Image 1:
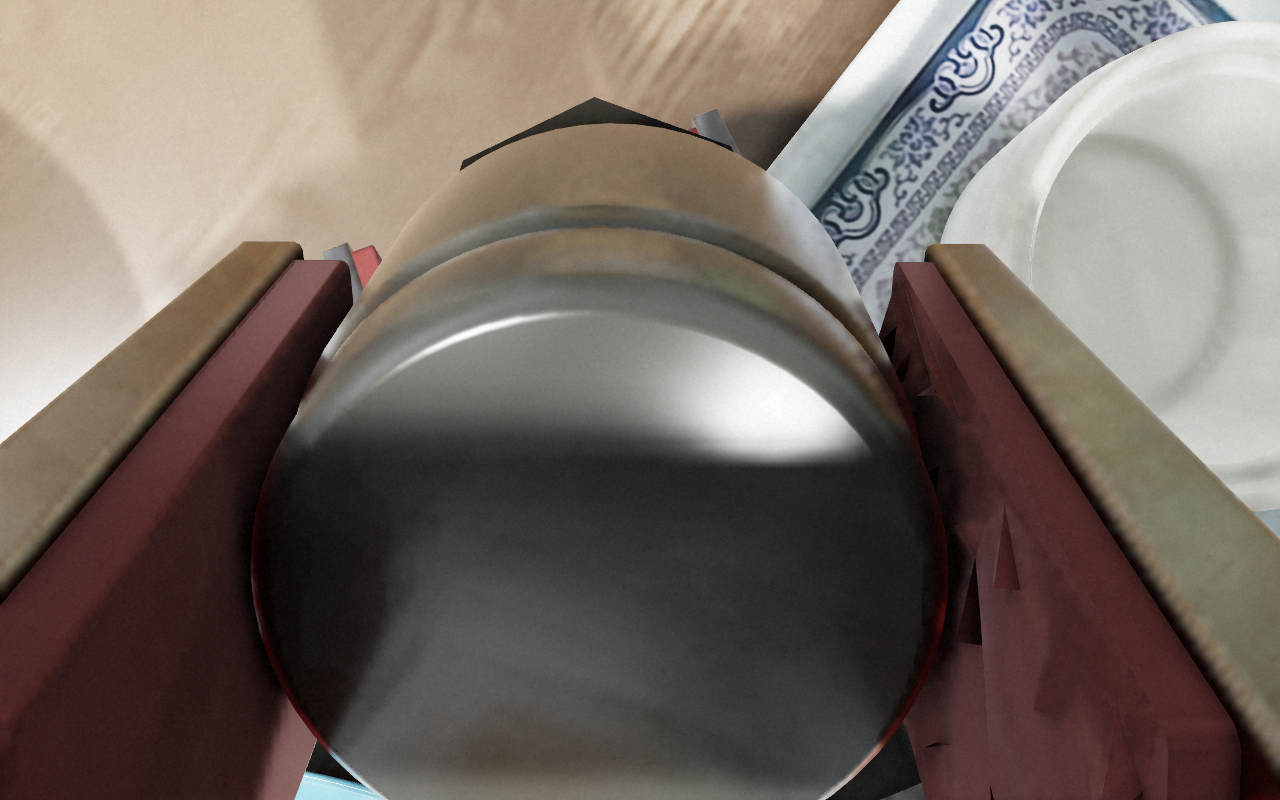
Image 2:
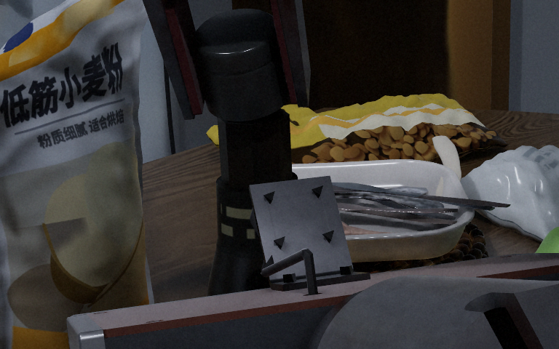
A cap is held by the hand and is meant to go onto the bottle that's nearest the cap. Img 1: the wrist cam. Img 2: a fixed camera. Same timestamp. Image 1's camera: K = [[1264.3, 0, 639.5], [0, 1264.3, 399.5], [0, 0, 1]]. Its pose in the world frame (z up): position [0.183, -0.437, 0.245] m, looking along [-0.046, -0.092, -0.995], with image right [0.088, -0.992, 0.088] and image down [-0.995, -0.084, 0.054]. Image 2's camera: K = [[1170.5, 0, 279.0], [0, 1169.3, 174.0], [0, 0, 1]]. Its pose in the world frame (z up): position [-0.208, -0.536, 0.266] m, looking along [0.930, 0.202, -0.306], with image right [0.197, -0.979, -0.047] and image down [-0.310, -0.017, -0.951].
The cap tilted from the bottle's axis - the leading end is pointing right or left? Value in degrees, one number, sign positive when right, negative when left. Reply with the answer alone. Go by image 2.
8.1
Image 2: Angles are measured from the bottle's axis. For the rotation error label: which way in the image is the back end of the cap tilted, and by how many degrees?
Left, 8.1°
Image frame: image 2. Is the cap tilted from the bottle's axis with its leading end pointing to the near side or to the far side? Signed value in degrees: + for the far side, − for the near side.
19.7
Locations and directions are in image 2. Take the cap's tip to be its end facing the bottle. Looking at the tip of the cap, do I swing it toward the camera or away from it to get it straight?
Toward
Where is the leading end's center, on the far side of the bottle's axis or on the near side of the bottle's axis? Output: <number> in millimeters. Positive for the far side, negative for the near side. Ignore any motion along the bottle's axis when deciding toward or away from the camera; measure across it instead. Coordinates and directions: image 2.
-6
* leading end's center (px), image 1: (615, 375)
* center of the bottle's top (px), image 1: (607, 286)
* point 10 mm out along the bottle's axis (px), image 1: (617, 280)
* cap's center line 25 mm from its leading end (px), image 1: (599, 594)
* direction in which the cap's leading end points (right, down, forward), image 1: [0.01, -0.40, 0.92]
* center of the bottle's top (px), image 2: (253, 115)
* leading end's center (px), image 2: (249, 94)
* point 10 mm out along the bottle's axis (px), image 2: (251, 88)
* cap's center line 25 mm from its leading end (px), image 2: (235, 34)
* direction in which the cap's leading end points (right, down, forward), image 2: [0.17, 0.78, 0.61]
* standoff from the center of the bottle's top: 9 mm
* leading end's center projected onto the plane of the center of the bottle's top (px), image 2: (250, 119)
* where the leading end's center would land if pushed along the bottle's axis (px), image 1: (606, 371)
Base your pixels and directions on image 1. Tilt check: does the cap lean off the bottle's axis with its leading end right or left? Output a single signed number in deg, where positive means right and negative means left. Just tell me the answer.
5.2
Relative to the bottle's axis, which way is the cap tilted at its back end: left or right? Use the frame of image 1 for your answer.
left
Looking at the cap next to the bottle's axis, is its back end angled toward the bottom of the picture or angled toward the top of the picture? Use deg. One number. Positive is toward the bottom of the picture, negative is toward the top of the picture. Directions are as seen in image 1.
20.6
